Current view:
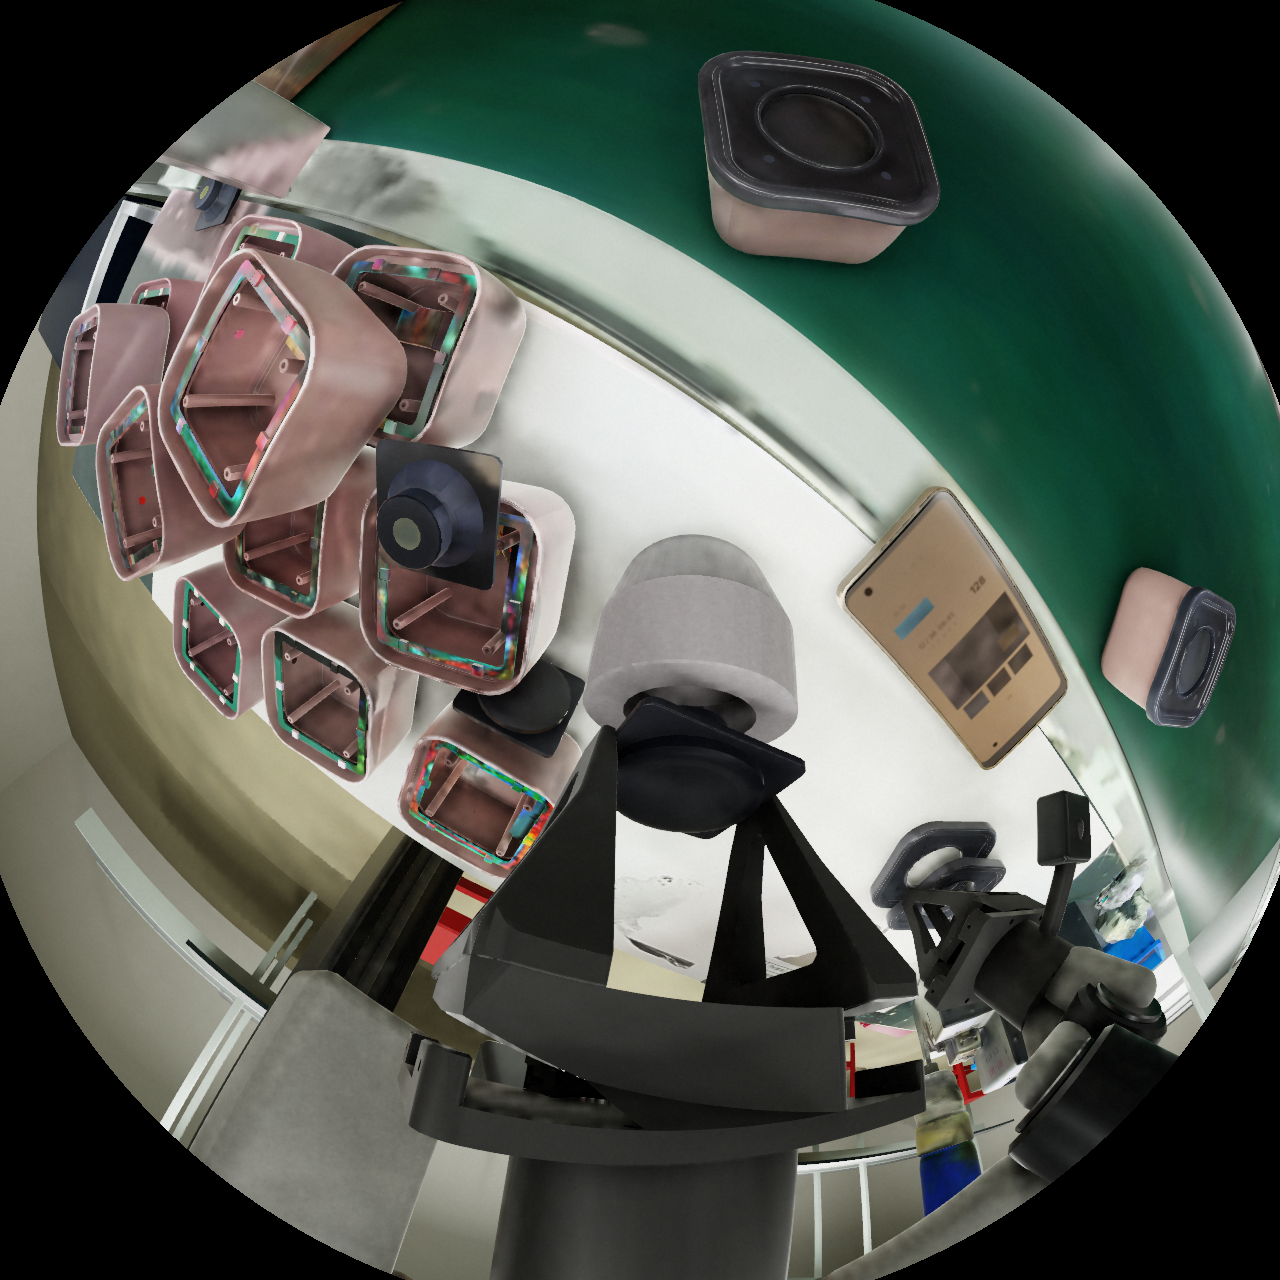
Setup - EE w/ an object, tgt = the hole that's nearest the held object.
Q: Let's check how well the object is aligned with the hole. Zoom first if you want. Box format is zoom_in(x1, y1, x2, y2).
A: zoom_in(560, 630, 800, 870)
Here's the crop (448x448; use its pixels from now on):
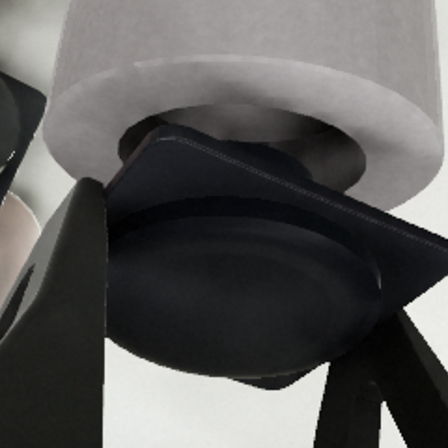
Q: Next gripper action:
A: Tilt the object's back end 18° away from the camera, pivoting on its leading end. Then guide it straight in.
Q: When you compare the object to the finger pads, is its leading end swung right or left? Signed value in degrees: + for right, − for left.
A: 0
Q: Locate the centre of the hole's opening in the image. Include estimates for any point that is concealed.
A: (241, 163)
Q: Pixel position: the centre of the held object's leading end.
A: (237, 193)
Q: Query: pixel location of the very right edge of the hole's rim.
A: (365, 171)
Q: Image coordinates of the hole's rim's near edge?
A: (246, 104)
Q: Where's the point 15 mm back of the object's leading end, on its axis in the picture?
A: (232, 264)
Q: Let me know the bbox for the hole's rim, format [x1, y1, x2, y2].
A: [118, 104, 366, 209]
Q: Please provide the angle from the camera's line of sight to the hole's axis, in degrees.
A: 66
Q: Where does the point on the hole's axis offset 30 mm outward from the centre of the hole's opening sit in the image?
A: (227, 329)
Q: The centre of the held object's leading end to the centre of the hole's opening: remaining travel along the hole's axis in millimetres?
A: 6 mm
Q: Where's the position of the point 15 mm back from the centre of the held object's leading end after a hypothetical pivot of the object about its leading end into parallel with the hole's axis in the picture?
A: (230, 276)
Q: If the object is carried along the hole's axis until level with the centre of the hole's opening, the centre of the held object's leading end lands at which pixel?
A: (239, 163)
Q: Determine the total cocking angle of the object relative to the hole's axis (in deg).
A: 18
